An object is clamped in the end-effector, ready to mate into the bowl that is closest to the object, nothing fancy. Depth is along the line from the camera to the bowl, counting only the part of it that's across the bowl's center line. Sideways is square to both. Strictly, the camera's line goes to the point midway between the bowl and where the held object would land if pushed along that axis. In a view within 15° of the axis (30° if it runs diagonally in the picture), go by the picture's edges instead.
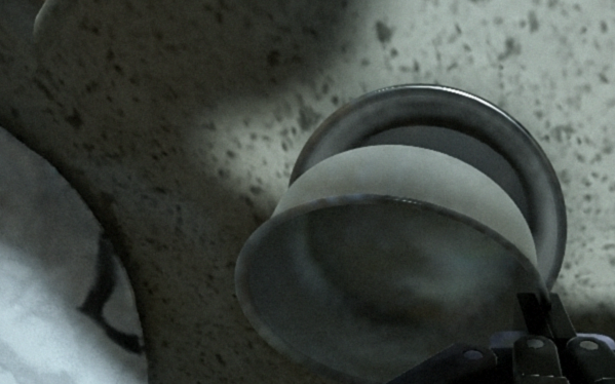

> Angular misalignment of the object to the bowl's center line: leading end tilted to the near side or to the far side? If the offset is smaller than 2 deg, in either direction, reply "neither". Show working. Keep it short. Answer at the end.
Leading end at (409, 244)
30 mm back along its center line: (399, 298)
If it were straight, that would be at (395, 273)
The difference has a component of 24.4 px to the far side
At about 2.38 px/mm, that's 24.4 / 2.38 = 10.3 mm
Its back end leans asin(10.3 / 30) = 20° that way, so its leading end points to the near side
Final answer: Near side
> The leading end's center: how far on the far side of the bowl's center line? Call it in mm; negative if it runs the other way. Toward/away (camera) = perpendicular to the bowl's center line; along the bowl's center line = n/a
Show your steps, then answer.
Leading end at (409, 244), bowl at (422, 241)
Gap along the axis ≈ 23.6 mm
Pushed straight in, it lands at (417, 226)
Its miss has a component of 11.7 px to the near side
Scale that way ≈ 2.0 px/mm
Offset = 11.7 / 2.0 = 5.8 mm
Final answer: -5.8
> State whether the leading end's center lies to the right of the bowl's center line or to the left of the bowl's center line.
Left
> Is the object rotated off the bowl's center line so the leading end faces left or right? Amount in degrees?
Left, 10 deg
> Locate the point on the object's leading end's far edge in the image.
(377, 304)
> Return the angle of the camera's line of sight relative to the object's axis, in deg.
44 deg
